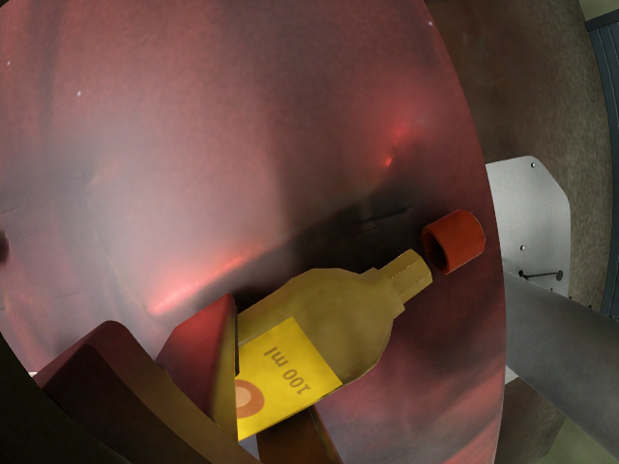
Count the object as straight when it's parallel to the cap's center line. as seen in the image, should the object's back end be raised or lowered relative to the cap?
it should be raised.
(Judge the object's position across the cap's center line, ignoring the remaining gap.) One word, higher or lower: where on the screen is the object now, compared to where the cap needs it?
lower
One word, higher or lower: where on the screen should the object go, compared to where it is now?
higher
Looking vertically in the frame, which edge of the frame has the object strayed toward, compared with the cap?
The bottom edge
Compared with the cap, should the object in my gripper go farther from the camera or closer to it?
It should go farther from the camera.
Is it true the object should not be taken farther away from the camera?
No
